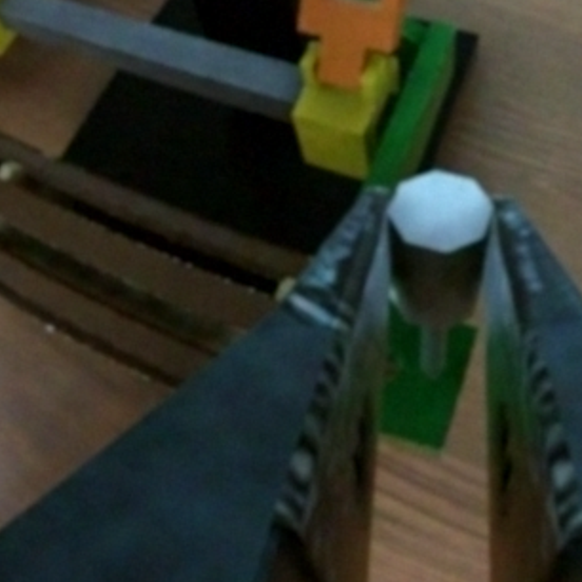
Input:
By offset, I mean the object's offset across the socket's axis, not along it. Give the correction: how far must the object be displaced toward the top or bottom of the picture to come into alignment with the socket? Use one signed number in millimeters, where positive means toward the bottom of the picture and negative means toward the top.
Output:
-2.4 mm
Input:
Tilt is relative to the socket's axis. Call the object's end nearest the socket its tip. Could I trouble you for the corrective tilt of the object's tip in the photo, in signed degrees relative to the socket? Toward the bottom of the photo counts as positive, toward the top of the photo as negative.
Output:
-14.0°
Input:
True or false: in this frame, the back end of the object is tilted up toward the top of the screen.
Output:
True
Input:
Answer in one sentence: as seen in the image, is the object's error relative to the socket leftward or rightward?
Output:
Its error is rightward.
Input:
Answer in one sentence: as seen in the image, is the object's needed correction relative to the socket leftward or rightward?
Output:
Its needed correction is leftward.
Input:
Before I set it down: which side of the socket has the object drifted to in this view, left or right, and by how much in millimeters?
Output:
Right, 9.4 millimeters
